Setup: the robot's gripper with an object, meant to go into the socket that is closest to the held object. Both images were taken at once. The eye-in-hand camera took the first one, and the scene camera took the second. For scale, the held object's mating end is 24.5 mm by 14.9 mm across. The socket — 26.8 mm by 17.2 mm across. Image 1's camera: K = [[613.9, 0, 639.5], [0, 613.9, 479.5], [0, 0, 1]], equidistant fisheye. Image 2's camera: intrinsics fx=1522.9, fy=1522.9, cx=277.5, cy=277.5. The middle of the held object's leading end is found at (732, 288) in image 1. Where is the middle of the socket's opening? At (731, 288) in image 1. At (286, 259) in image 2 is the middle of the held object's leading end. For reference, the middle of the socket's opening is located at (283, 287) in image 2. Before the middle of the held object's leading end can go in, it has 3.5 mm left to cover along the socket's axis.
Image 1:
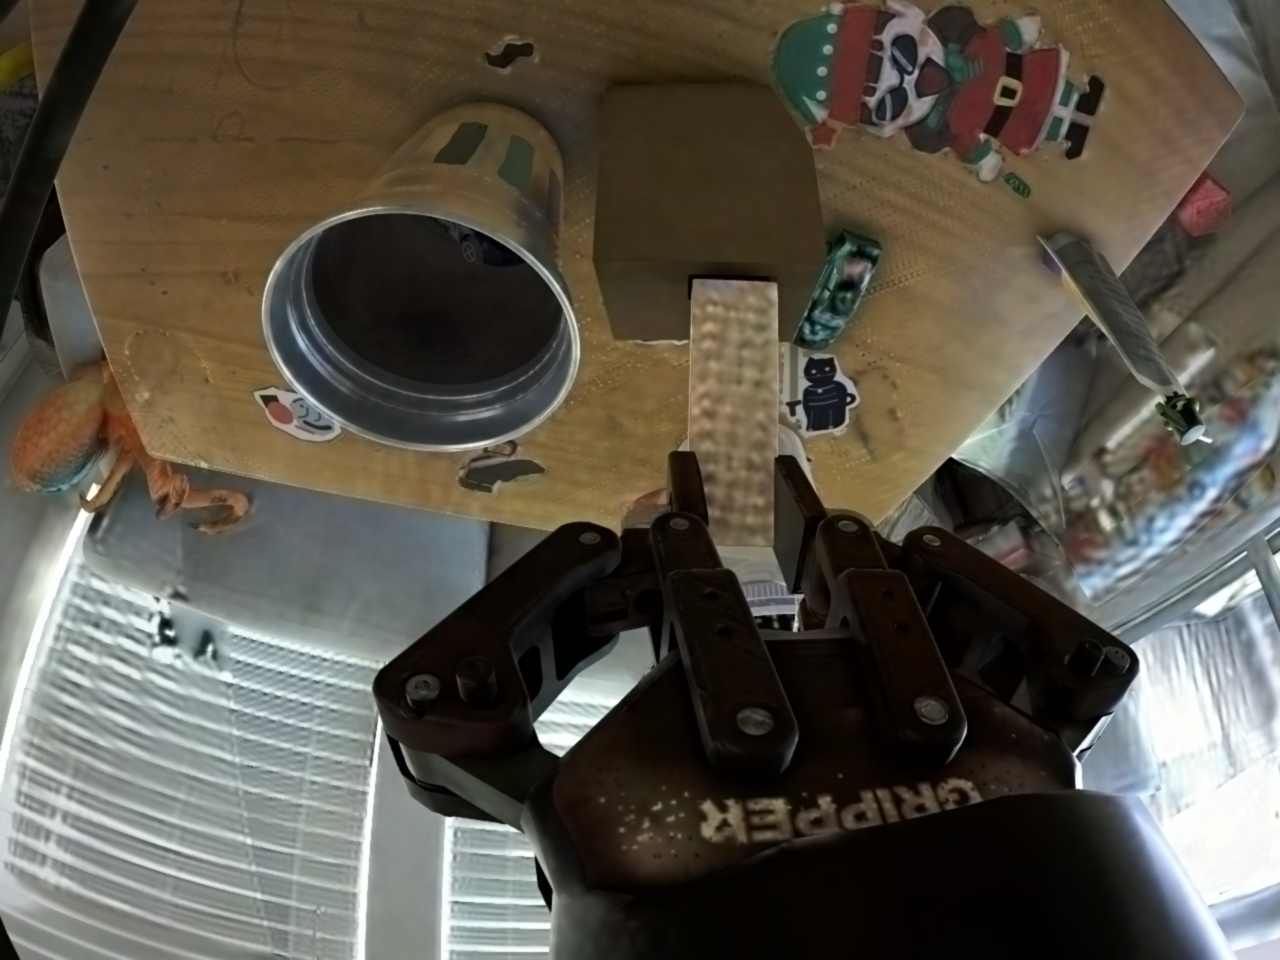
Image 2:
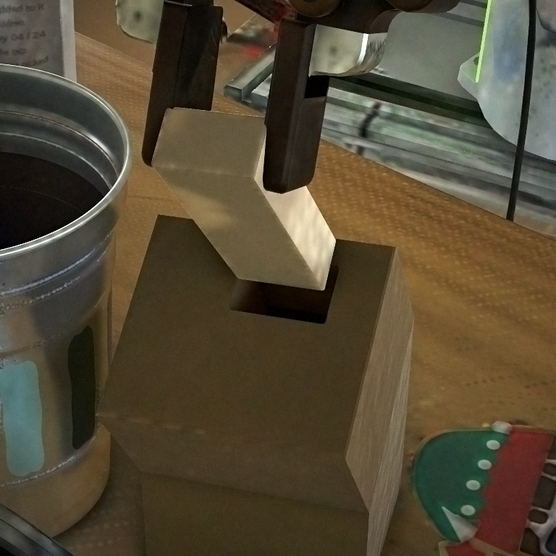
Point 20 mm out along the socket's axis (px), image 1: (733, 347)
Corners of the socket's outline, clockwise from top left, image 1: (688, 274), (778, 276), (770, 301), (687, 299)
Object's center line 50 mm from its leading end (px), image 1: (731, 456)
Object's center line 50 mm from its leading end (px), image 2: (238, 185)
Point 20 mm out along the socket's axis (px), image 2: (269, 253)
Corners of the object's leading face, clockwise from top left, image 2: (249, 228), (336, 239), (325, 291), (237, 279)
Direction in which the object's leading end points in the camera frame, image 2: [0.23, 0.33, 0.91]
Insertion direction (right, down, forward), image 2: [0.19, 0.44, 0.88]
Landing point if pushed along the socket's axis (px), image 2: (289, 265)
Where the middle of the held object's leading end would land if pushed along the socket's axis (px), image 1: (732, 278)
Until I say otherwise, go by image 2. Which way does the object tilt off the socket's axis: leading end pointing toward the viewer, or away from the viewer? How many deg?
Away, 5 deg
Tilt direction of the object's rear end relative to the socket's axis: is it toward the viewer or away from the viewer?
Toward
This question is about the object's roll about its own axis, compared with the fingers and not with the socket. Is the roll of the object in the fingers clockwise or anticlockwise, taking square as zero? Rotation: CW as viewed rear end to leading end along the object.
Anticlockwise
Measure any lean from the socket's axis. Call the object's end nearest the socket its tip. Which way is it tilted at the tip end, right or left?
right
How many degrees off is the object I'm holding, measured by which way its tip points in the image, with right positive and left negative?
5°
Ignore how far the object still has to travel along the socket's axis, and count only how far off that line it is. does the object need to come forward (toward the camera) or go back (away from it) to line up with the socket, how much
forward, 5.6 mm
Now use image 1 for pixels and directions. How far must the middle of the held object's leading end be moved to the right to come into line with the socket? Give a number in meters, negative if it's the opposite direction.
-0.0005
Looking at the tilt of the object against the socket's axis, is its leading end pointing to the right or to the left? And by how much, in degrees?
Right, 2 deg
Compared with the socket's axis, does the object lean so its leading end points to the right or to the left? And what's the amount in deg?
Right, 2 deg
